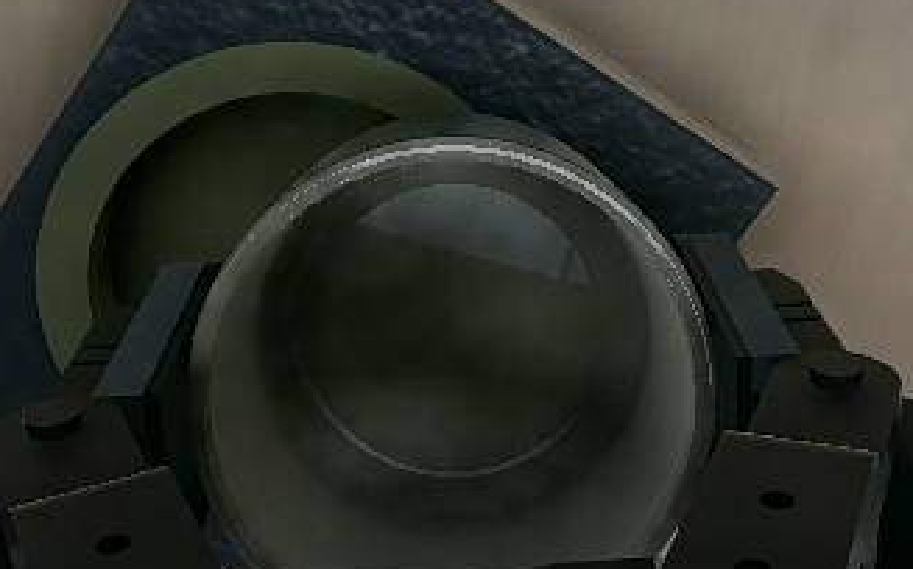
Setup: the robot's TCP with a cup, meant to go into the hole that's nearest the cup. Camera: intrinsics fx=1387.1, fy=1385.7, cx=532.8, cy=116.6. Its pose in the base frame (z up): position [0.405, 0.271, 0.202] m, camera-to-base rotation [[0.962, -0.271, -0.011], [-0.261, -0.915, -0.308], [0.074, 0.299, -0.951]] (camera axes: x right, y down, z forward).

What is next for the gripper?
Tilt the cup's rear end 2 degrees to the right and 12 degrees further from the camera, pivoting on its leading end. Move the cup 21.5 mm to the left and 3.1 mm further from the camera. Then guide it straight in.

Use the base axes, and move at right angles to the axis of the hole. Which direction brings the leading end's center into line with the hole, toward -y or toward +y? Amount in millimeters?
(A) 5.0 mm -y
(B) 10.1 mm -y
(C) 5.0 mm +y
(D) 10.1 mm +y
C

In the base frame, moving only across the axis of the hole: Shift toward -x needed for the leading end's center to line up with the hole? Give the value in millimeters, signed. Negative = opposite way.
21.1

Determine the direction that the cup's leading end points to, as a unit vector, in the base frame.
[-0.04, -0.21, -0.98]

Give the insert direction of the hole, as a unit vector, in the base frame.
[0.00, 0.00, -1.00]
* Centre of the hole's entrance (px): [298, 289]
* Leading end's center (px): [454, 316]
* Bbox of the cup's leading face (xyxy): [246, 112, 657, 516]
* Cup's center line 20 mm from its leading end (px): [454, 355]
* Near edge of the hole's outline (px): [311, 92]
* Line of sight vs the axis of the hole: 25 degrees
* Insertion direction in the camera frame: [-0.07, -0.30, 0.95]
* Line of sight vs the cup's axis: 13 degrees
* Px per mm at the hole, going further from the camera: 6.5
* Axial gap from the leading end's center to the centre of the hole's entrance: 11.9 mm
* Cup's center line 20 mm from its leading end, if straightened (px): [457, 389]
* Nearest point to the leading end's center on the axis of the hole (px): [290, 326]
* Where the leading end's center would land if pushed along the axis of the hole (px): [452, 280]
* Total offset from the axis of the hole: 21.7 mm
